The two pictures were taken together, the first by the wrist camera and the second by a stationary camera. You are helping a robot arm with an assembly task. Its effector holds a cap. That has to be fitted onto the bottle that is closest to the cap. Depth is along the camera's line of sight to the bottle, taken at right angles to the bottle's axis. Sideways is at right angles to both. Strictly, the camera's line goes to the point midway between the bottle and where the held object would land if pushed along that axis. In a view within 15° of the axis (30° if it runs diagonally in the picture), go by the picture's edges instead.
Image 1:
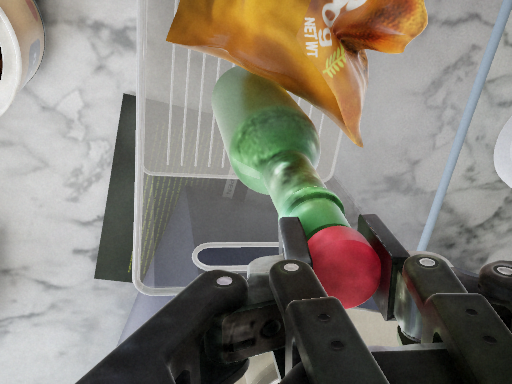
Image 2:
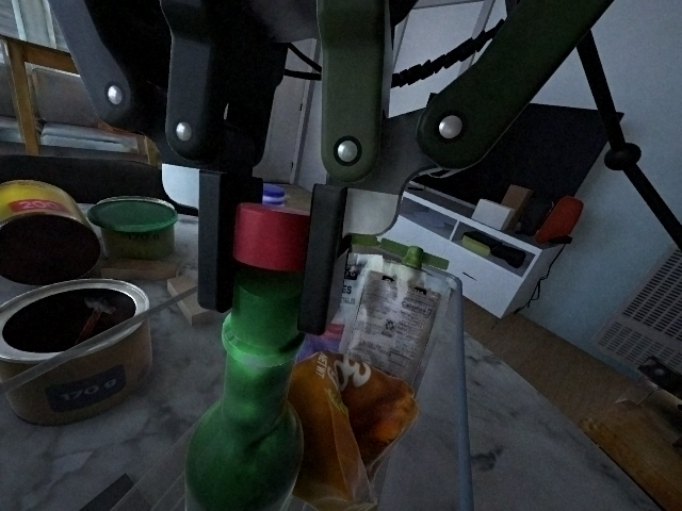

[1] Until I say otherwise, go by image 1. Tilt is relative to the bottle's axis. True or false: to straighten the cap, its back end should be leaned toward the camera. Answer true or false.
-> false
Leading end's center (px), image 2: (278, 258)
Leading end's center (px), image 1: (335, 258)
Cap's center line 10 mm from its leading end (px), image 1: (342, 271)
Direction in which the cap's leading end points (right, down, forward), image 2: [-0.17, 0.97, 0.20]

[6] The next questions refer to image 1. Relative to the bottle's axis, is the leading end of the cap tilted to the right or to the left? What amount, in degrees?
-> 0 degrees
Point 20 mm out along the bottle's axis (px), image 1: (349, 285)
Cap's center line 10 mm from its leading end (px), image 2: (282, 223)
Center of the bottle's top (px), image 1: (328, 248)
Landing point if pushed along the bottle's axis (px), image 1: (329, 248)
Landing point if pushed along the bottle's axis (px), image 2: (275, 277)
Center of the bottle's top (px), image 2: (273, 277)
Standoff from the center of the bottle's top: 6.2 mm

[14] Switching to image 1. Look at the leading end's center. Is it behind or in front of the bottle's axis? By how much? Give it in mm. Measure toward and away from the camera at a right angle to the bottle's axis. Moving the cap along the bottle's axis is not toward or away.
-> In front, 0.1 mm

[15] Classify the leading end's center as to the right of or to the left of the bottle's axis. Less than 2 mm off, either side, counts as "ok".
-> ok

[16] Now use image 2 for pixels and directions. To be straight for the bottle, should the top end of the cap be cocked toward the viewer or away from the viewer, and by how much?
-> Toward the viewer, 14°

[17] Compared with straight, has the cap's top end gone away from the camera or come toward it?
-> Away
